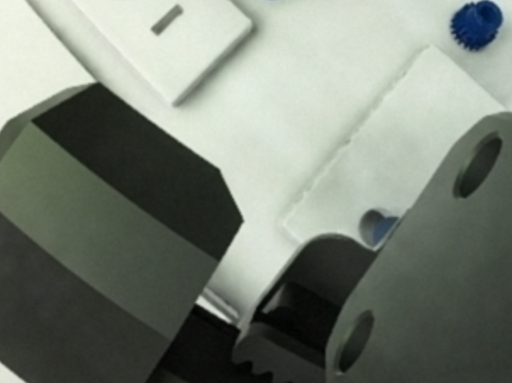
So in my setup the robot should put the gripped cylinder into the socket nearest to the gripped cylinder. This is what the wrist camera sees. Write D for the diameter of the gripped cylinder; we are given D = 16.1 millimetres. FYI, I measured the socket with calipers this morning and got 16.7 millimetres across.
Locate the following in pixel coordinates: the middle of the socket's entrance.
(379, 228)
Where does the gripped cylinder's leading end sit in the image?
(392, 236)
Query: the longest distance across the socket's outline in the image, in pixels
41 px
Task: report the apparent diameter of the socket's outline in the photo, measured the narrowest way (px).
40 px
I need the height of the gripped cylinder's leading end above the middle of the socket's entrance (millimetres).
5.8 mm
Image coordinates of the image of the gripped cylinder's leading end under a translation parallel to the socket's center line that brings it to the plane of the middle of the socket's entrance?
(387, 236)
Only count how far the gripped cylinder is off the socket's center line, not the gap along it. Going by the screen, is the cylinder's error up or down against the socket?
The error is down on the screen.
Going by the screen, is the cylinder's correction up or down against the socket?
The correction is up on the screen.
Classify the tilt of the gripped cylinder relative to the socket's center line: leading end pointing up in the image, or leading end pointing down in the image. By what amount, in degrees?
Hard to tell from this view: somewhere between 30° up and 3° down. A closer look or another angle would help.
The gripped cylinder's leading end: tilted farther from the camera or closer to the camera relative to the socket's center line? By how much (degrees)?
Hard to tell from this view: probably between 25° closer and 9° farther. A closer look or another angle would help.
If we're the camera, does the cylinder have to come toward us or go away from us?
toward us
